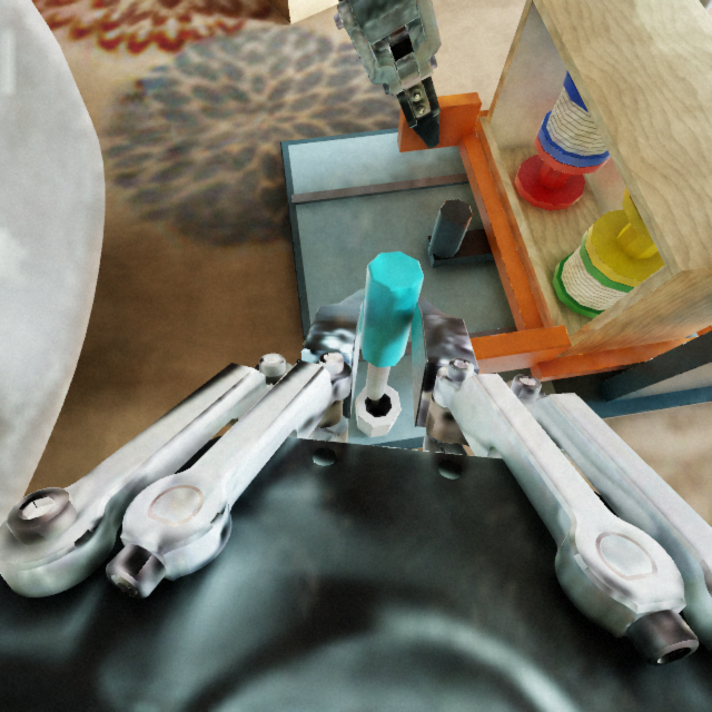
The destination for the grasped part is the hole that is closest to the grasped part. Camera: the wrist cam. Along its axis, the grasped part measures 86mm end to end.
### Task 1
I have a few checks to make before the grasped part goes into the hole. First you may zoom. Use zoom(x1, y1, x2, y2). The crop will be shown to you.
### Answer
zoom(300, 320, 420, 440)
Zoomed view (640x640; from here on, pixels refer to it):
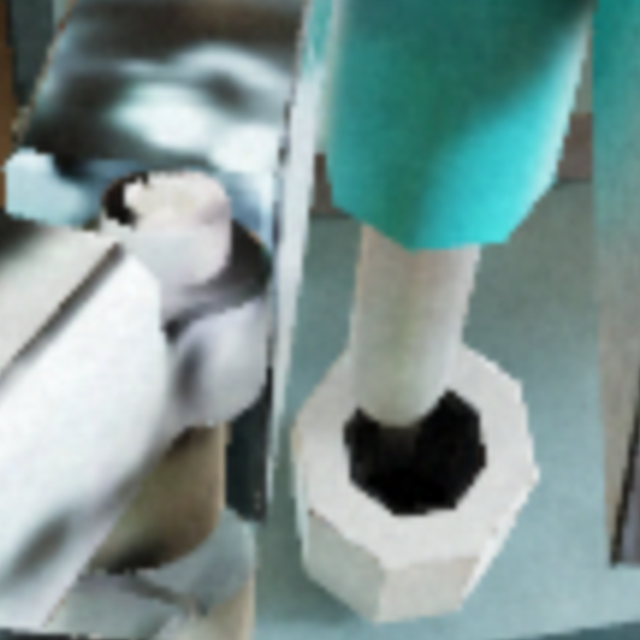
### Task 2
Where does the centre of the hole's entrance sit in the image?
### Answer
(414, 446)
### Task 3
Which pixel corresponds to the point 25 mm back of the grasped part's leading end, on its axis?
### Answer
(416, 263)
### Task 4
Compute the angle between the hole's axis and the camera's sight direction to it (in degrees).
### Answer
13 degrees
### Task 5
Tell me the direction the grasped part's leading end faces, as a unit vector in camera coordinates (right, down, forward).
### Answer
[-0.04, 0.55, 0.83]
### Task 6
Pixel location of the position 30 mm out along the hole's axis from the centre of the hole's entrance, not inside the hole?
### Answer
(433, 362)
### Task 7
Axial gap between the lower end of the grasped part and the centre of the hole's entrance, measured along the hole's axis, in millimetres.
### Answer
Unclear from nearly end-on: probably 0 to 9 mm. A look from the side would settle it.
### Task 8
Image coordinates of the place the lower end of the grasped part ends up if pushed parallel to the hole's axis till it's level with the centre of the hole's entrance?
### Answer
(391, 413)
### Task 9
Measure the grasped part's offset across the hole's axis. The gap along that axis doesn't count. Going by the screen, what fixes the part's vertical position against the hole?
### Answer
Bring it lower
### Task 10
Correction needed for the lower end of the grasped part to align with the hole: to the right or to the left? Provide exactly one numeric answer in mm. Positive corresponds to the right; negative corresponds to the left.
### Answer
2.2
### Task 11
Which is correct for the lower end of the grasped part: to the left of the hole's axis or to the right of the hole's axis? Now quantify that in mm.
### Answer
left, 2.2 mm
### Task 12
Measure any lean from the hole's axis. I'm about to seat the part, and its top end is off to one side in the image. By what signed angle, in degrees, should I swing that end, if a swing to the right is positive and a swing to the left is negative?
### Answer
-2°
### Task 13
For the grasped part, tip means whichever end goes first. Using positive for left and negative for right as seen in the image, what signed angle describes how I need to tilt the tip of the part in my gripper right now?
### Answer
-2°
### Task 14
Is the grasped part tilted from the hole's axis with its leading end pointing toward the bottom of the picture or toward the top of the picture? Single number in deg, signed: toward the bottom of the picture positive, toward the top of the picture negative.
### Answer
14
